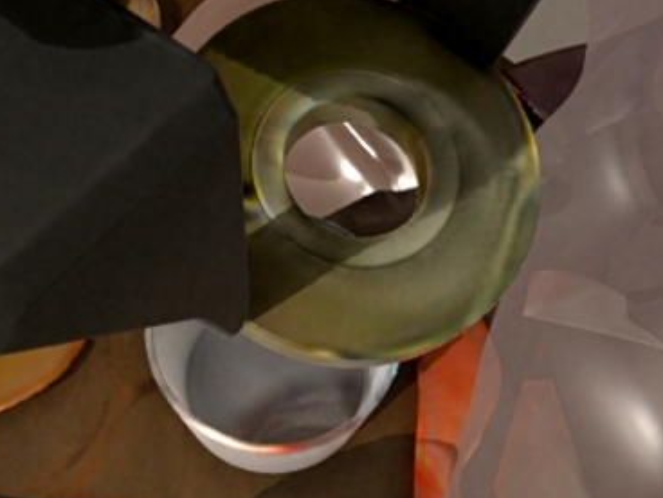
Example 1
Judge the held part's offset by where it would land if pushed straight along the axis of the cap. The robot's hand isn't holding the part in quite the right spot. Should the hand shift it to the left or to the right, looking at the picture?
It should shift it to the left.

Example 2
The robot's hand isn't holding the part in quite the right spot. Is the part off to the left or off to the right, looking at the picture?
It's off to the right.

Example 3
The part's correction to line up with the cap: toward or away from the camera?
Toward

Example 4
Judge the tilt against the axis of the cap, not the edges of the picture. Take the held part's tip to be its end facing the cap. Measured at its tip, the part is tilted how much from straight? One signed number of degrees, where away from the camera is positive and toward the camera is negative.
+6.8°

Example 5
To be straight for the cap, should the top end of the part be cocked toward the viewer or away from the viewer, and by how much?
Away from the viewer, 6.8°

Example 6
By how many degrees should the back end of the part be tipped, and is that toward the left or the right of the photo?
3.8°, toward the left.
